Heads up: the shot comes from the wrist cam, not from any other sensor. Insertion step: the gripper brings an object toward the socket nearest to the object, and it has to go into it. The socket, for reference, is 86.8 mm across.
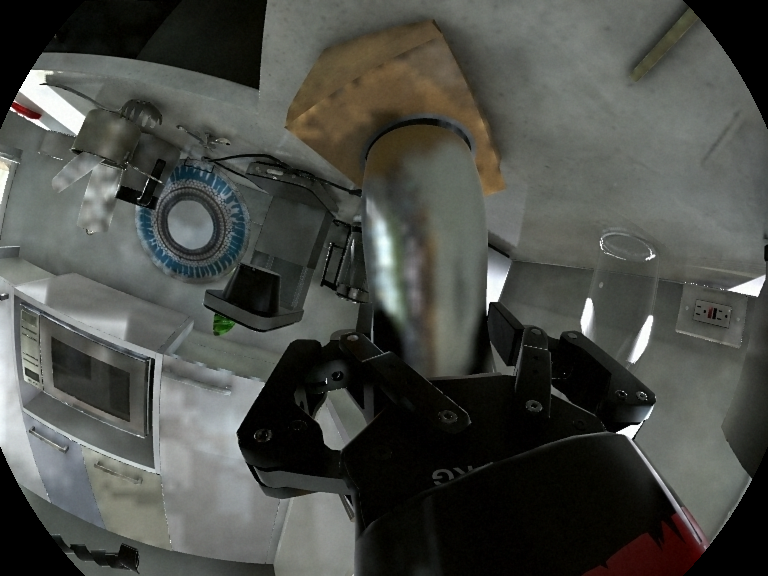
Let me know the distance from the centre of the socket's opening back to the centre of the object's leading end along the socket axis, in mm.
6.7 mm
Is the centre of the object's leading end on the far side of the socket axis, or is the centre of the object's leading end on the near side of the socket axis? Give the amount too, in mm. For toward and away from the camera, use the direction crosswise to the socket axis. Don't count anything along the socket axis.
near side, 8.1 mm
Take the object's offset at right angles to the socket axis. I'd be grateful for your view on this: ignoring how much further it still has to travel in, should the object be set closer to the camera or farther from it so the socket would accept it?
farther
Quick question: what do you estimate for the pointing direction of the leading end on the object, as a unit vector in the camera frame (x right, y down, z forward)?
[0.00, -0.97, 0.25]
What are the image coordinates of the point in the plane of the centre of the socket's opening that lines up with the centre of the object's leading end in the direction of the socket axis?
(417,153)
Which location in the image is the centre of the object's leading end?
(419,159)
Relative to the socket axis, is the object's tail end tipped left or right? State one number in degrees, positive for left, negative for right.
7
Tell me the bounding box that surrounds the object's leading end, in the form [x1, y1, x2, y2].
[368, 123, 469, 186]
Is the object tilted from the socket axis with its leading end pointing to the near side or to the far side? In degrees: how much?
near side, 3°
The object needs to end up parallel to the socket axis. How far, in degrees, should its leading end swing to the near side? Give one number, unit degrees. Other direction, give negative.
-3
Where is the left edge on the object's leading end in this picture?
(371,166)
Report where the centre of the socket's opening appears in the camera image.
(419,160)
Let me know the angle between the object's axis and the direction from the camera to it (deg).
50°
